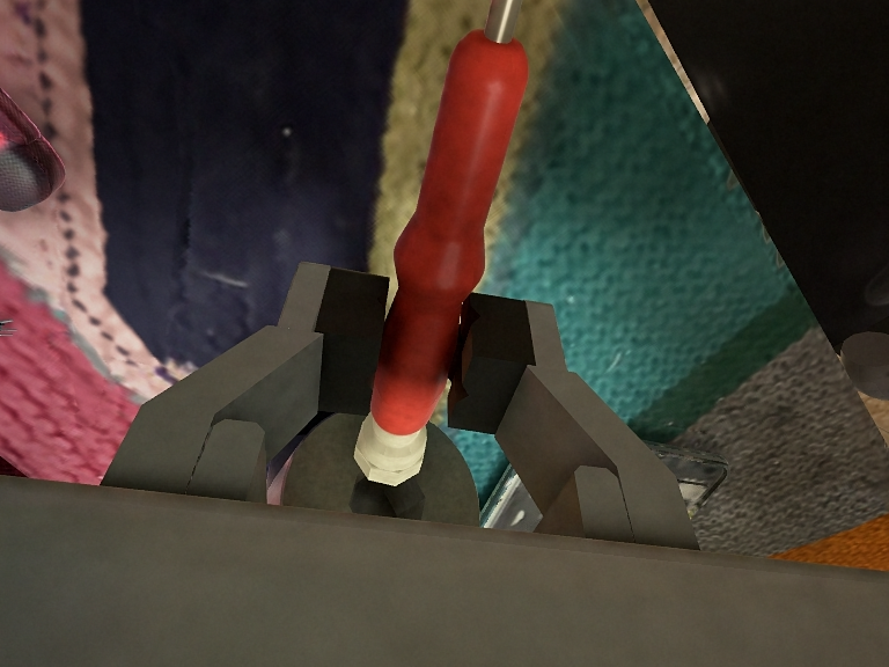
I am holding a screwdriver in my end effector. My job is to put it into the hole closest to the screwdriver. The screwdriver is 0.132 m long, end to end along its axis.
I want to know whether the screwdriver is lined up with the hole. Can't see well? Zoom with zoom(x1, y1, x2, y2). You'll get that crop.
zoom(260, 260, 610, 610)
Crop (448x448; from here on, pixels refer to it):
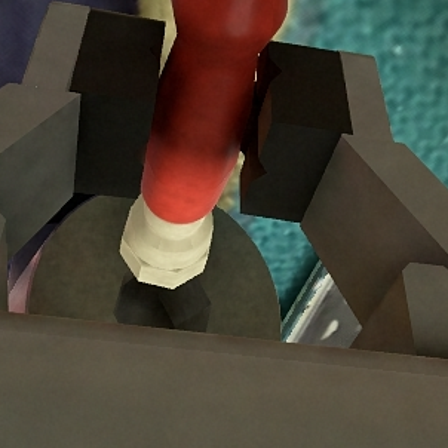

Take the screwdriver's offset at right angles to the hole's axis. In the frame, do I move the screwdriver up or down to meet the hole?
down

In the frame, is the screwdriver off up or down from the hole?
up

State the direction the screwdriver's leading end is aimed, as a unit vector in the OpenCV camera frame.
[-0.20, 0.64, 0.74]

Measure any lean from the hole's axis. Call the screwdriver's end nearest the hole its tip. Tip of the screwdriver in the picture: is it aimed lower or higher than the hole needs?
lower

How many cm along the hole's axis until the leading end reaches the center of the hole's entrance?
0.79 cm

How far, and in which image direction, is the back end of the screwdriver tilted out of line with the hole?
14.0° to the left

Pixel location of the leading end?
[164, 248]

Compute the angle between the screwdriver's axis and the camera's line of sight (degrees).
28.6 degrees

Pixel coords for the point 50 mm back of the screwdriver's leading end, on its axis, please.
[214, 57]

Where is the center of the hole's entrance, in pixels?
[164, 308]

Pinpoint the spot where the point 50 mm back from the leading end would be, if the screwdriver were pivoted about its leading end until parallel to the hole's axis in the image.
[309, 122]

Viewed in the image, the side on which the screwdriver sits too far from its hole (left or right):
Left

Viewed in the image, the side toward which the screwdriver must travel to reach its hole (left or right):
Right

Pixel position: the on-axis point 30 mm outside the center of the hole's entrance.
[236, 258]

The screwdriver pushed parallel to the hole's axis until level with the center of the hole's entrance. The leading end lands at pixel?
[149, 261]
